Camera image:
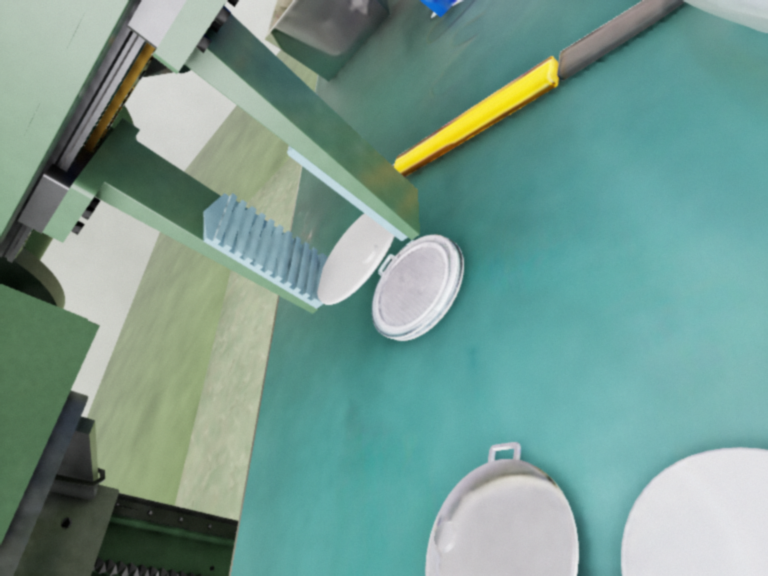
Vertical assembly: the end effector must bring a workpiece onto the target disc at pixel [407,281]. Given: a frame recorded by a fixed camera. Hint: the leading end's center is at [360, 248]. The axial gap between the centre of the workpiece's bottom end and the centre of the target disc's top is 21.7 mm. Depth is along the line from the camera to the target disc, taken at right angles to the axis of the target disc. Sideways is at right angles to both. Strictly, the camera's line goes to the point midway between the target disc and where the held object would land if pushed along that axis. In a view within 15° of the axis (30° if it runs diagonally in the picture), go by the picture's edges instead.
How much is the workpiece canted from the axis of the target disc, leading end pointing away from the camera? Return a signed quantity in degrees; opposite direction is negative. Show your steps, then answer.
If it were straight, the workpiece would be seen about 63° from end-on
It's seen about 69° from end-on
Its tail end leans 69 - 63 = 6° further from the camera, so its leading end points nearer to the camera
=> -6
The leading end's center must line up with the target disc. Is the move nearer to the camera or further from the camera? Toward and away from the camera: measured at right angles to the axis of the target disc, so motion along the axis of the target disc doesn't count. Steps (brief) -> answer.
Leading end at [360, 248], target disc at [407, 281]
Gap along the axis ≈ 21.7 mm
Pushed straight on, it lands at [403, 276]
Its miss has a component of 6.0 px further from the camera
Scale that way ≈ 1.48 px/mm
Offset = 6.0 / 1.48 = 4.1 mm
=> Nearer
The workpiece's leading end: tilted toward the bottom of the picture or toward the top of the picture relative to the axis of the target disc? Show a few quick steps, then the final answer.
Leading end at [360, 248]
10 mm back along its center line: [338, 232]
If it were straight, that would be at [338, 234]
The difference has a component of 1.6 px toward the top of the picture
At about 2.91 px/mm, that's 1.6 / 2.91 = 0.5 mm
Its tail end leans asin(0.5 / 10) = 3° that way, so its leading end points toward the bottom of the picture
=> Down
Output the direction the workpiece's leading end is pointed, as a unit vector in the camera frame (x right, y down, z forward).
[0.73, 0.53, 0.43]
